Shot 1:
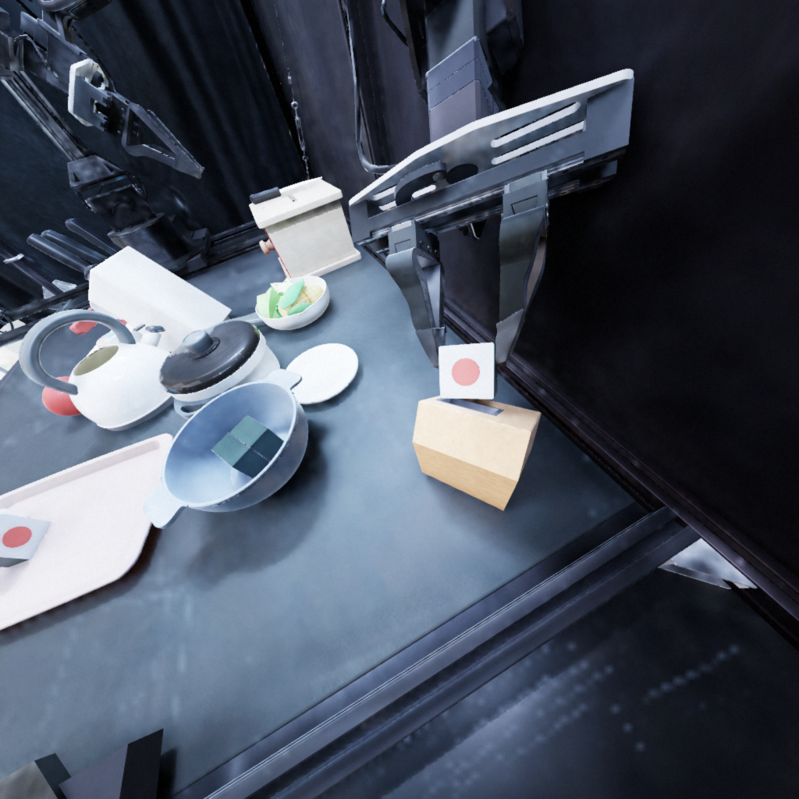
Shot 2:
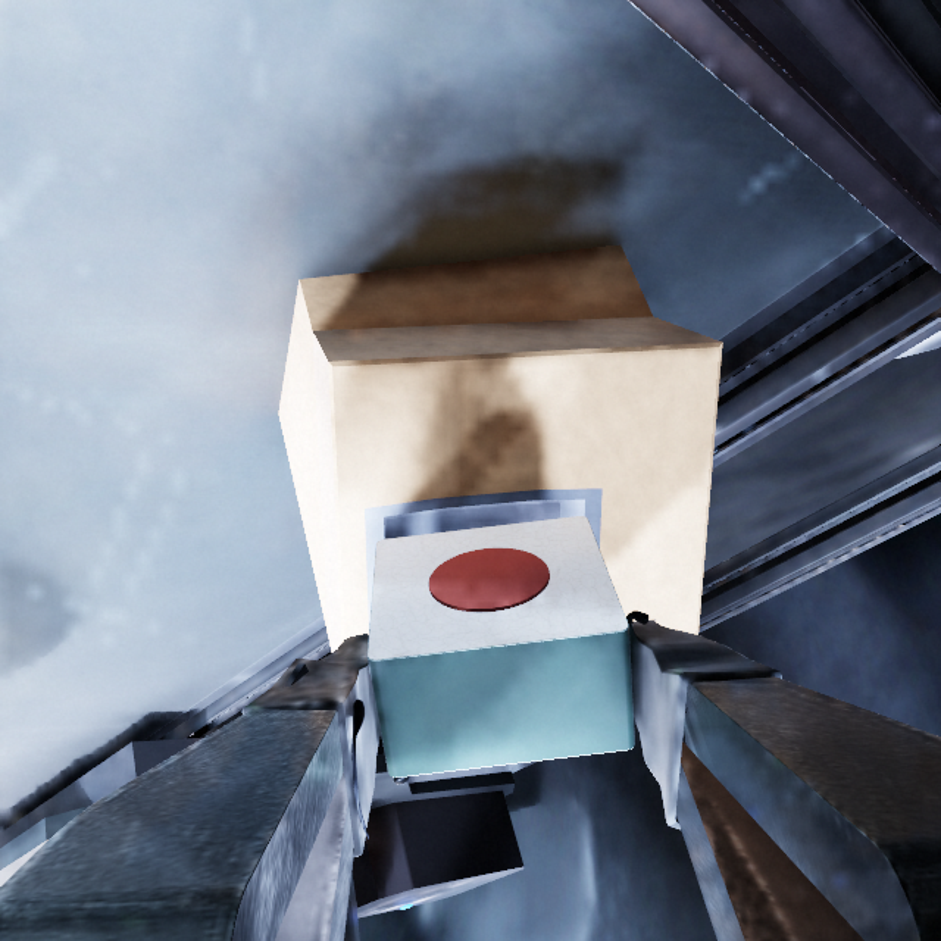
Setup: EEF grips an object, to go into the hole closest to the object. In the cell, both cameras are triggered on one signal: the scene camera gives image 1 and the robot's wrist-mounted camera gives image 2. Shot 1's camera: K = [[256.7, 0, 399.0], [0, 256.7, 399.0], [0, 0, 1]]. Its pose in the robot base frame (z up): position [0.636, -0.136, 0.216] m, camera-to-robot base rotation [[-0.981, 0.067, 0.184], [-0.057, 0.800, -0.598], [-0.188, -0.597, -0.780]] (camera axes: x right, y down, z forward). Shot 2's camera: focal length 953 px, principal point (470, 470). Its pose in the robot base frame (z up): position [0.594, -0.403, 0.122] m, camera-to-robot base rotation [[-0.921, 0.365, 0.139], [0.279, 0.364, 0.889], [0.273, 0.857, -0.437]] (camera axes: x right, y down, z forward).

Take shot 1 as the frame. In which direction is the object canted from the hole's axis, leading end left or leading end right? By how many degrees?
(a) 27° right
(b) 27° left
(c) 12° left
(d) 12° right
d
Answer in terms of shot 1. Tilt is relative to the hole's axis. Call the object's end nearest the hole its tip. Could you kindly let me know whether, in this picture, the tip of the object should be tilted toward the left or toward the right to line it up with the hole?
The tip should be tilted toward the left.
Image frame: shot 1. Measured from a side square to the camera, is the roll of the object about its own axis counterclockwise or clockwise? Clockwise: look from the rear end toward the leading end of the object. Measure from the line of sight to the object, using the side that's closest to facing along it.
Clockwise
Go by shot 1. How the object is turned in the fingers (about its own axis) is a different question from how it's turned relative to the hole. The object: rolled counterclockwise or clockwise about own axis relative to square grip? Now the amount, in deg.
Counterclockwise, 5°
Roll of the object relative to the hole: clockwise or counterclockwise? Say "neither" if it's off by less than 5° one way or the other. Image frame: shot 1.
Counterclockwise
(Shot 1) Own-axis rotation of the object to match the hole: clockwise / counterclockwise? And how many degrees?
Clockwise, 7°
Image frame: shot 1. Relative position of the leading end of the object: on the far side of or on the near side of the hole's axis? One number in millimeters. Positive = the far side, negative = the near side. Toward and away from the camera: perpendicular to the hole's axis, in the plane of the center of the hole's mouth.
0.2
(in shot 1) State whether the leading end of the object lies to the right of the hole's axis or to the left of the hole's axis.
Left
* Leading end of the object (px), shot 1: (468, 395)
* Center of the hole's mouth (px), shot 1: (469, 404)
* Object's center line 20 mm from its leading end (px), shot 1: (468, 367)
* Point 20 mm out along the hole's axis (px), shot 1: (475, 377)
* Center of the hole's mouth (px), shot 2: (486, 562)
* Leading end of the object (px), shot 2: (487, 579)
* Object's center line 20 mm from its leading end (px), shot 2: (495, 643)
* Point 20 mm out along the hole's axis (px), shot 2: (518, 611)
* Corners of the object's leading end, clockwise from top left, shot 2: (376, 539), (586, 514), (593, 616), (393, 640)
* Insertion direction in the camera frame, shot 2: [-0.24, -0.30, 0.92]
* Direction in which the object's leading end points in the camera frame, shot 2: [-0.05, -0.39, 0.92]
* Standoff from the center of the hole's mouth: 6.3 mm
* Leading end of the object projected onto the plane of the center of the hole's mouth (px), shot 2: (478, 564)
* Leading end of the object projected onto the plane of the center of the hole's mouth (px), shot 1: (467, 404)
